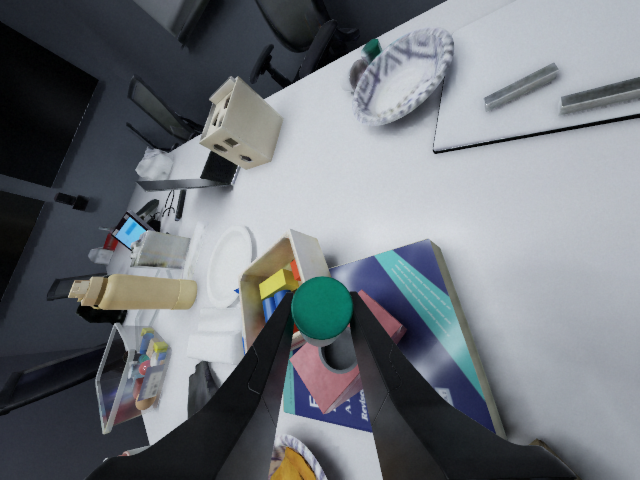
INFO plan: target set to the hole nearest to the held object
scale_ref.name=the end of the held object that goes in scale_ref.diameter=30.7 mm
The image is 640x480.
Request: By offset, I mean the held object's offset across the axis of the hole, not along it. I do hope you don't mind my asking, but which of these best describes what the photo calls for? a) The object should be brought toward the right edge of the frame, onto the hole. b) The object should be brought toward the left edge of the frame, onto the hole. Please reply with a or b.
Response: a
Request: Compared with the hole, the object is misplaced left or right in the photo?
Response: Left
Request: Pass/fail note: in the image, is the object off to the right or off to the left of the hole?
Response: Off to the left
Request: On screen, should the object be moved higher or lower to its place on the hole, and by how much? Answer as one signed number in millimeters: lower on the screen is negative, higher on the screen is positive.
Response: -9.3 mm
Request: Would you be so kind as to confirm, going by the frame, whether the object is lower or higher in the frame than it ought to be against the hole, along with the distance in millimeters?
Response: Higher, 9.3 mm
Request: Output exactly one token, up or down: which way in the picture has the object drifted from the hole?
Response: up
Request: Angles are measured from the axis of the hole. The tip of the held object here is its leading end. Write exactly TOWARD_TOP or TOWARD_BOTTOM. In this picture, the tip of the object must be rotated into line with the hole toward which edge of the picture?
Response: TOWARD_BOTTOM
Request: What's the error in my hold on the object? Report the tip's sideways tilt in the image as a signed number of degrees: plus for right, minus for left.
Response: -11.7°
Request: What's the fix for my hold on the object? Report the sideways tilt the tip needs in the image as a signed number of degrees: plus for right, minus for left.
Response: 11.7°
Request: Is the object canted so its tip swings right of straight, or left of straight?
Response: Left
